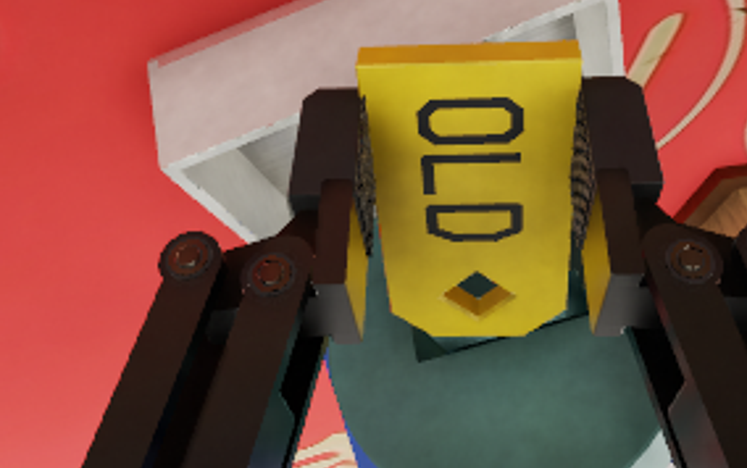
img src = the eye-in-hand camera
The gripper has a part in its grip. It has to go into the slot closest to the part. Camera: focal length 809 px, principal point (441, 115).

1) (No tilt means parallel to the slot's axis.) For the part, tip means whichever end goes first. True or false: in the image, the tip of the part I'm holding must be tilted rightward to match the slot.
True

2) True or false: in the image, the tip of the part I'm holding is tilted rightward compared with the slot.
False

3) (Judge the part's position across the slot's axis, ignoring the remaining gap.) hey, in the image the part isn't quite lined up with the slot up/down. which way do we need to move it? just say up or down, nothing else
up

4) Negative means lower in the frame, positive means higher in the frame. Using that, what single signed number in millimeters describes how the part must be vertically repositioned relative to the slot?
+3.9 mm

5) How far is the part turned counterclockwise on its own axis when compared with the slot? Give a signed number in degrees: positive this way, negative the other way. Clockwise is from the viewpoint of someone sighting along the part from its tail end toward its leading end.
-10

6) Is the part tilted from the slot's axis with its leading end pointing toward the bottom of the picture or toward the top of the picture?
Down

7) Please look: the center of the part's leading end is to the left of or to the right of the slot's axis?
Left
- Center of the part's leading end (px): (478, 325)
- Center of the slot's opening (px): (497, 316)
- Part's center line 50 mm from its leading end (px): (470, 105)
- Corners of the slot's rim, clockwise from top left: (409, 317), (577, 269), (591, 314), (417, 363)
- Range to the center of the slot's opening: 15.9 cm
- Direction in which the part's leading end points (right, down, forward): [0.05, 0.78, 0.62]
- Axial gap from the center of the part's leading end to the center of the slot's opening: 8.6 mm
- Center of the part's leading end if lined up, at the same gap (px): (488, 303)
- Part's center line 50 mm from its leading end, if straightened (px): (391, 219)
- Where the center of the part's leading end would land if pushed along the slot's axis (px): (488, 337)
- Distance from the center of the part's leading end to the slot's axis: 4.3 mm
